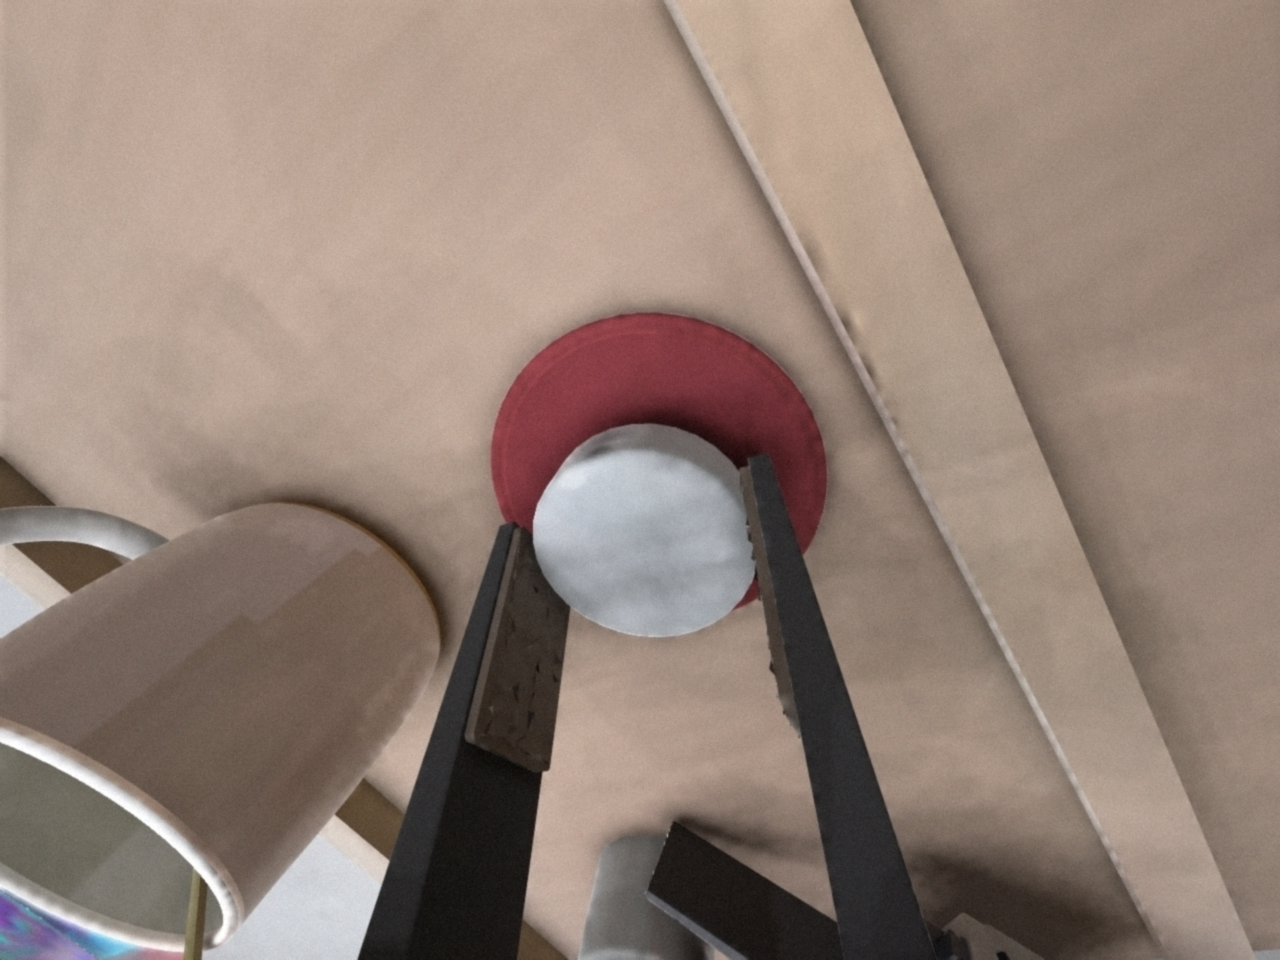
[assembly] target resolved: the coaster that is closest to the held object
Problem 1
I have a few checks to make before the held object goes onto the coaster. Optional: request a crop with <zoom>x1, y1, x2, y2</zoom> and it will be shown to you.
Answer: <zoom>300, 180, 960, 840</zoom>
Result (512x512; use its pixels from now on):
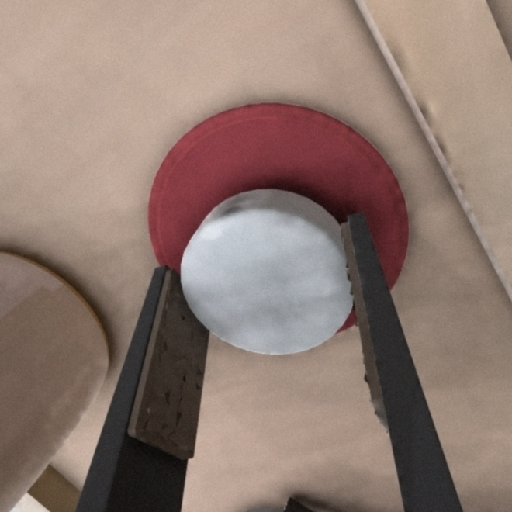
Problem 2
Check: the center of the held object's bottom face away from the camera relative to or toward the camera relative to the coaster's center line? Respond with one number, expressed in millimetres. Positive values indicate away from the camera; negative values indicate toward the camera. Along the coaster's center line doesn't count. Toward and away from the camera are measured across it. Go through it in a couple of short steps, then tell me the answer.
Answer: Leading end at [271, 261], coaster at [271, 240]
Gap along the axis ≈ 11.3 mm
Pushed straight on, it lands at [276, 245]
Its miss has a component of 3.3 px away from the camera
Scale that way ≈ 2.59 px/mm
Offset = 3.3 / 2.59 = 1.3 mm
=> 1.3
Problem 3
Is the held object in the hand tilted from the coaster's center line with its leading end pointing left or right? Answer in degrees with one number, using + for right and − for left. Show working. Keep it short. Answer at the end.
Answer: Leading end at [271, 261]
10 mm back along its center line: [267, 279]
If it were straight, that would be at [266, 278]
The difference has a component of 0.8 px right
At about 3.43 px/mm, that's 0.8 / 3.43 = 0.2 mm
Its rear end leans asin(0.2 / 10) = 1° that way, so its leading end points left
=> -1
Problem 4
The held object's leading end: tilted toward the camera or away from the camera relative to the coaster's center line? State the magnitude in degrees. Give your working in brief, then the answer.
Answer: Leading end at [271, 261]
10 mm back along its center line: [267, 279]
If it were straight, that would be at [266, 278]
The difference has a component of 1.3 px away from the camera
At about 2.89 px/mm, that's 1.3 / 2.89 = 0.4 mm
Its rear end leans asin(0.4 / 10) = 2° that way, so its leading end points toward the camera
=> 2° toward
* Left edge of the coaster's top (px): [147, 201]
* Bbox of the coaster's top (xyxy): [147, 102, 408, 343]
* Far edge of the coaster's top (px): [241, 336]
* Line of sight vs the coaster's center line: 27°
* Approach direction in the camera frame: [0.16, -0.42, 0.89]
